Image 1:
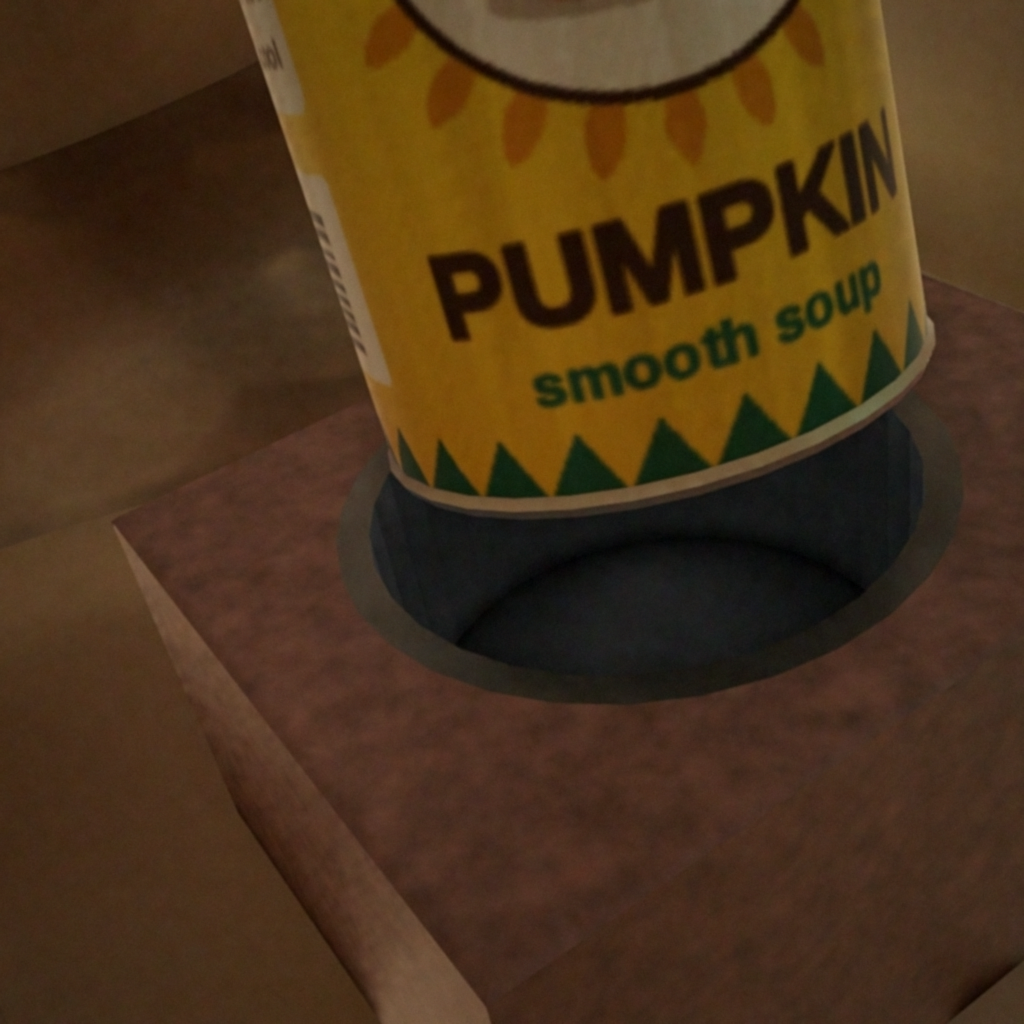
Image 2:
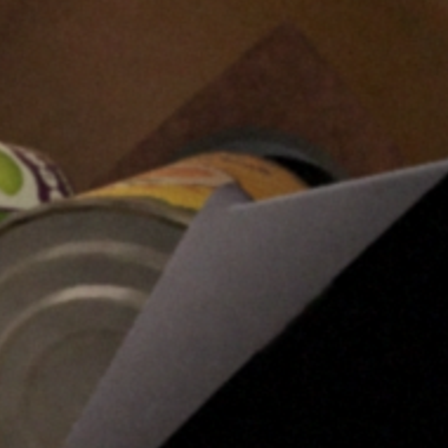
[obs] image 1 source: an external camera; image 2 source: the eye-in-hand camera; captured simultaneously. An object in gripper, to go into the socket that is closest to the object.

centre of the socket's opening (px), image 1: [638, 483]
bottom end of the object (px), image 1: [652, 390]
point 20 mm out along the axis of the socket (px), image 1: [613, 310]
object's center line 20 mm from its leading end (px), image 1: [605, 195]
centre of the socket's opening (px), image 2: [246, 255]
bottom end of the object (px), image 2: [226, 269]
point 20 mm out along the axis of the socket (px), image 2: [224, 256]
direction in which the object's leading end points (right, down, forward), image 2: [0.33, -0.20, 0.92]
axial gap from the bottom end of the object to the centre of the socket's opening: 9.0 mm
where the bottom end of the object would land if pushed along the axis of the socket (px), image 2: [236, 268]
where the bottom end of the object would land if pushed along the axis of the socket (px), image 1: [662, 463]
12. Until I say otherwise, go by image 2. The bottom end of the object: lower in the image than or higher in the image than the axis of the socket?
lower
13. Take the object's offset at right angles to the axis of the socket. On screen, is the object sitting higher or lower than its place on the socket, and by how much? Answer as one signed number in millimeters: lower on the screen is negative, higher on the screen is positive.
-3.1 mm
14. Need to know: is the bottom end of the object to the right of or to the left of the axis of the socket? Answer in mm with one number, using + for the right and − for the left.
-2.6
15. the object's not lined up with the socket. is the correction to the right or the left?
to the right
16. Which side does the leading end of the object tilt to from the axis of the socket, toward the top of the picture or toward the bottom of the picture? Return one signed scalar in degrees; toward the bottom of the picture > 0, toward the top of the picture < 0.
-11
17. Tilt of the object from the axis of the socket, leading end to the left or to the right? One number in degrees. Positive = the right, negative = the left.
-6
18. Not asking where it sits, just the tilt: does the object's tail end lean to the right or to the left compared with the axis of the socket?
right
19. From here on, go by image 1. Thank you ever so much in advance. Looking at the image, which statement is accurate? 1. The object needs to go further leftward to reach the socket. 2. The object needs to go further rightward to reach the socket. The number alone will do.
1
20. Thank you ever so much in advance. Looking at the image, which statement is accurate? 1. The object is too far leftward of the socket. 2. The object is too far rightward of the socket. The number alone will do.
2
